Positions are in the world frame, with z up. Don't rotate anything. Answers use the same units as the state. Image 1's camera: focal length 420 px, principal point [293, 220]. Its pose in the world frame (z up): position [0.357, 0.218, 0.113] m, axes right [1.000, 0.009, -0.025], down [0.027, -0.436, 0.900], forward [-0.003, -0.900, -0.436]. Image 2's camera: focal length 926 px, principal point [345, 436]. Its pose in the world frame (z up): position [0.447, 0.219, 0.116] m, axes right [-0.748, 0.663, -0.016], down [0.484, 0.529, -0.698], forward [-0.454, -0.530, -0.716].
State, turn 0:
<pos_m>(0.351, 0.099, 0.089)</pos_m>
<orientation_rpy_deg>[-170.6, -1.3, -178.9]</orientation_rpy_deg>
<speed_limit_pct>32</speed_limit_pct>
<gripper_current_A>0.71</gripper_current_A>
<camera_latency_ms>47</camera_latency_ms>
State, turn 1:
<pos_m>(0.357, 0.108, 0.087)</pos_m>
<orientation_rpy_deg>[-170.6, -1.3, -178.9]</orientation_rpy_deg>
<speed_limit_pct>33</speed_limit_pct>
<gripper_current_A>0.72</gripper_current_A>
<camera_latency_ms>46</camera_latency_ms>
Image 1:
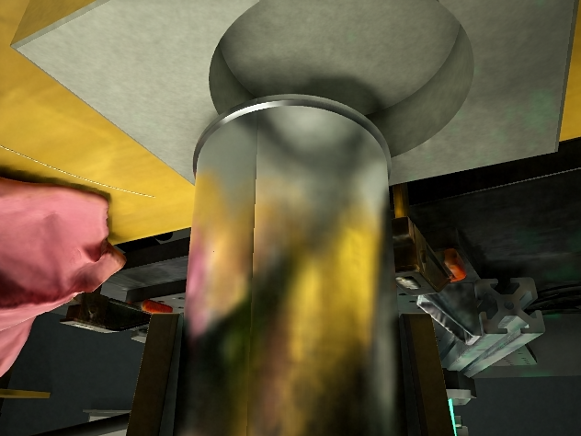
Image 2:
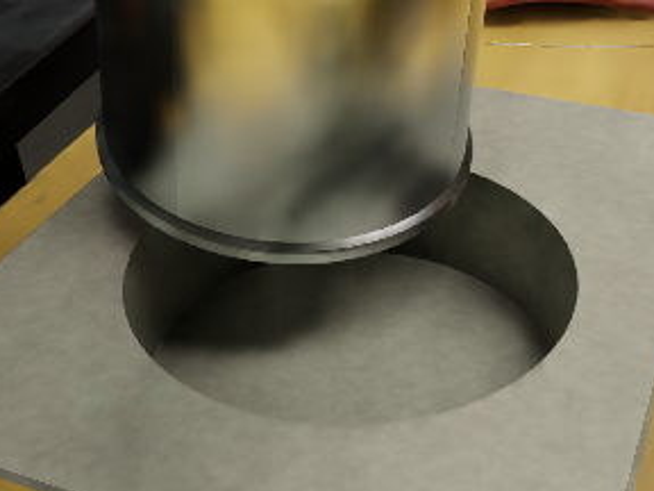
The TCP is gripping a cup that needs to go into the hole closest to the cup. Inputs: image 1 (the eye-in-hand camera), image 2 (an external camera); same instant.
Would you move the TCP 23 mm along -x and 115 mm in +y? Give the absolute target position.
(0.334, 0.223, 0.087)

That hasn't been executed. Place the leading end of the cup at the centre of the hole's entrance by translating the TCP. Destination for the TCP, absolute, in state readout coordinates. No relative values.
(0.369, 0.138, 0.081)

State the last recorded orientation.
[-170.6, -1.3, -178.9]
